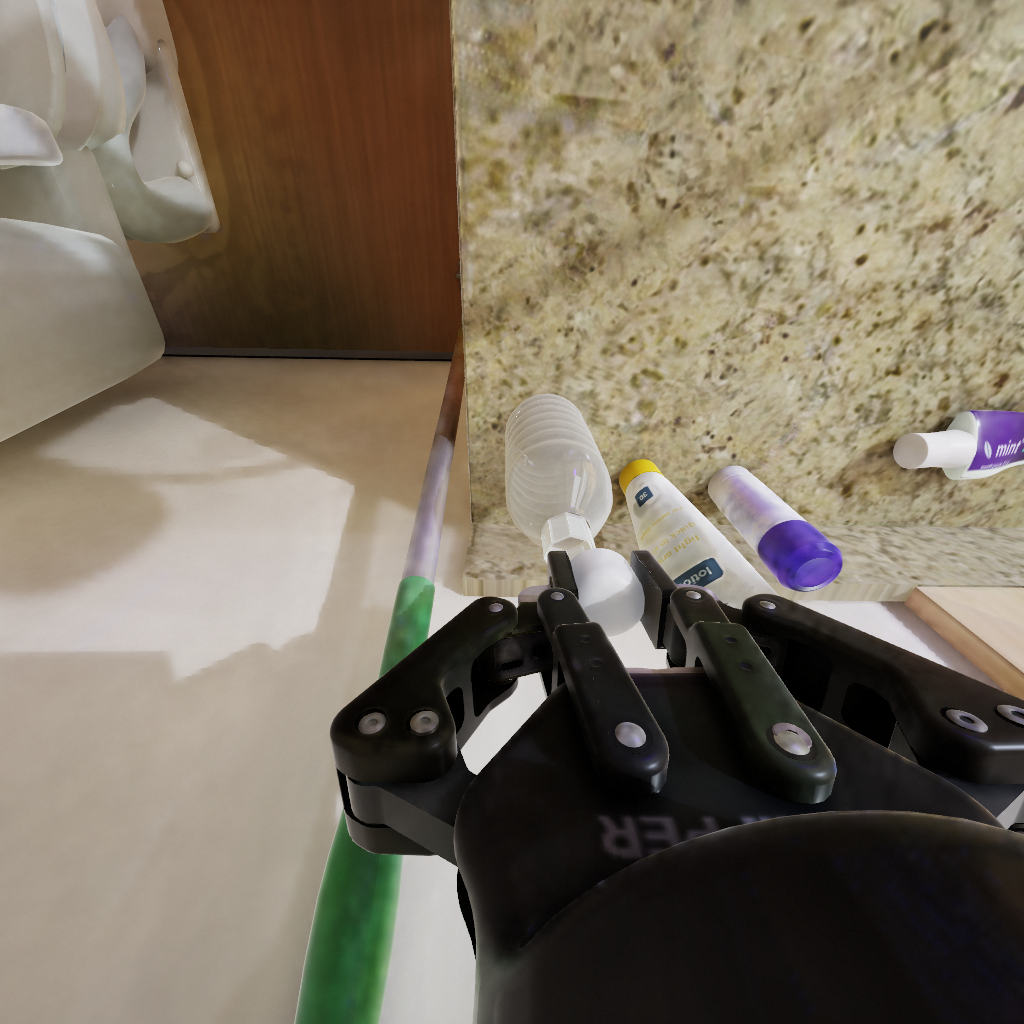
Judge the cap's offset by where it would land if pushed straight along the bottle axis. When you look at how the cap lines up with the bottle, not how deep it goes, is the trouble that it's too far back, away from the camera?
Yes
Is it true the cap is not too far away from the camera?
No
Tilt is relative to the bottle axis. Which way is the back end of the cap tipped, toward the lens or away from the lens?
Toward the lens
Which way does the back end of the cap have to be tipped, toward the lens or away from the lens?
Away from the lens
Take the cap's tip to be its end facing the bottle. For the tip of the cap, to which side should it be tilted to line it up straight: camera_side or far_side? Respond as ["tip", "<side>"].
["tip", "camera_side"]
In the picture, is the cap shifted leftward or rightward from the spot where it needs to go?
It's shifted rightward.
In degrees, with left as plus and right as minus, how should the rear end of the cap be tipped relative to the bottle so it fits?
+3.3°
